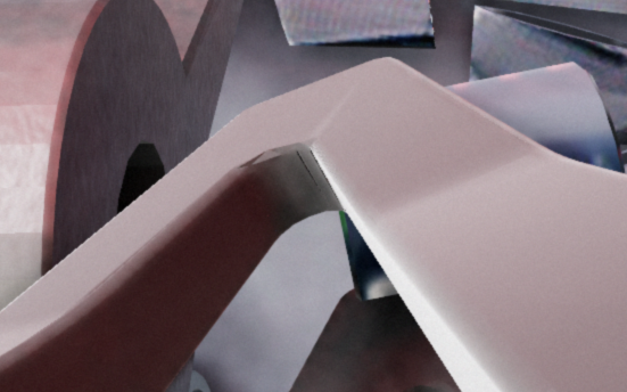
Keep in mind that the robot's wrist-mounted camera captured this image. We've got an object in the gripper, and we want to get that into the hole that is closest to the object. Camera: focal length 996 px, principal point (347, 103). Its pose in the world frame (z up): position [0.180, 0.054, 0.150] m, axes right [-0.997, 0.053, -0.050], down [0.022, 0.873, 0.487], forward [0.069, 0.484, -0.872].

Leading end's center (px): (337, 206)
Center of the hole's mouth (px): (146, 246)
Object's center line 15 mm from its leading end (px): (513, 170)
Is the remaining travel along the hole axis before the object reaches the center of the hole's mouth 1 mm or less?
No
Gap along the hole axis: 18.3 mm
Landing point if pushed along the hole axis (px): (121, 209)
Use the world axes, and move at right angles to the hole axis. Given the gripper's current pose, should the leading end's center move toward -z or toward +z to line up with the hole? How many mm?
4.3 mm -z
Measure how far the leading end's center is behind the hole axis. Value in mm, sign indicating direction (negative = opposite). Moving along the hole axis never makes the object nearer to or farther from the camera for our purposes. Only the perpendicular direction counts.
-7.7
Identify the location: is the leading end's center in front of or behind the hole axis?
In front
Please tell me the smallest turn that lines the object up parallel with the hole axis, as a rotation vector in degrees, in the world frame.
[0, 10, -6]
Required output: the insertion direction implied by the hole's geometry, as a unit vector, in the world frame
[1.00, 0.00, 0.00]
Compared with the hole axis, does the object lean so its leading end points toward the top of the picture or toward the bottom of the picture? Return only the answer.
Down
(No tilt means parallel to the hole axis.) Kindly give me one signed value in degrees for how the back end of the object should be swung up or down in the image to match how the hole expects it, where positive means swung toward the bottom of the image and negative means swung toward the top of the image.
+11°
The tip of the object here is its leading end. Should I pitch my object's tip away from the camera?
Yes.
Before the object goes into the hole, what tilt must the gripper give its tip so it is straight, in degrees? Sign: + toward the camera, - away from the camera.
-4°
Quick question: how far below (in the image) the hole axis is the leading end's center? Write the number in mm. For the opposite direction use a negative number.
-3.2
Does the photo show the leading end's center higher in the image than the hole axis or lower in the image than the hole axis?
Higher
